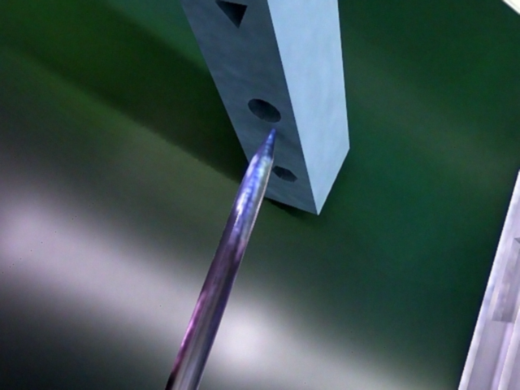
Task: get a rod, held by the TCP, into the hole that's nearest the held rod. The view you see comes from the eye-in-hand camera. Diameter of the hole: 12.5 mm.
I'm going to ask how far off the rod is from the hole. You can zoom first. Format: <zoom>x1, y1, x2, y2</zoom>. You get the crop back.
<zoom>200, 80, 320, 200</zoom>
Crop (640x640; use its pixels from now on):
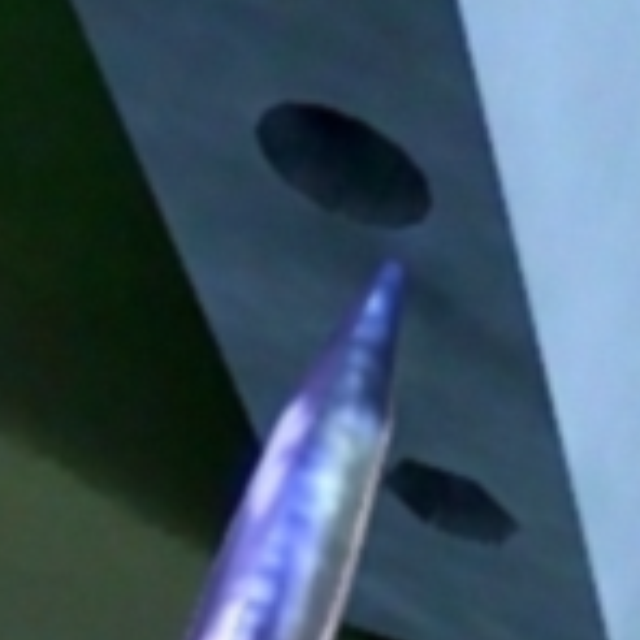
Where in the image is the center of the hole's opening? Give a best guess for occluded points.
(343, 166)
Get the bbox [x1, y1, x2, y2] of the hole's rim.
[255, 102, 432, 228]
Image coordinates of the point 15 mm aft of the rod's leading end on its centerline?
(325, 452)
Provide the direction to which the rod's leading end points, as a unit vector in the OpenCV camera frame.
[0.29, -0.84, 0.45]
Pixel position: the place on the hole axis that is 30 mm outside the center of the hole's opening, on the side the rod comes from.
(126, 555)
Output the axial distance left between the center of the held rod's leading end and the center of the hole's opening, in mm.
0
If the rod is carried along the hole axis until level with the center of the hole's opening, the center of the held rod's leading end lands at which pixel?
(393, 263)
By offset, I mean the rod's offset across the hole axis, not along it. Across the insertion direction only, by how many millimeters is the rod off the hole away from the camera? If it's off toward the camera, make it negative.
+8 mm
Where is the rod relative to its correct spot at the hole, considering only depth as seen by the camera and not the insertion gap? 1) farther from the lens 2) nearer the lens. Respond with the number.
1
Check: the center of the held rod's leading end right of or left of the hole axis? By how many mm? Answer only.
6 mm right
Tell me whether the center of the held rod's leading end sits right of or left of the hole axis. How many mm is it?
6 mm right
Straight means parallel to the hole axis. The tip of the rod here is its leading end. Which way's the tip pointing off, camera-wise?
Away from the camera.
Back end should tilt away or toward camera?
away
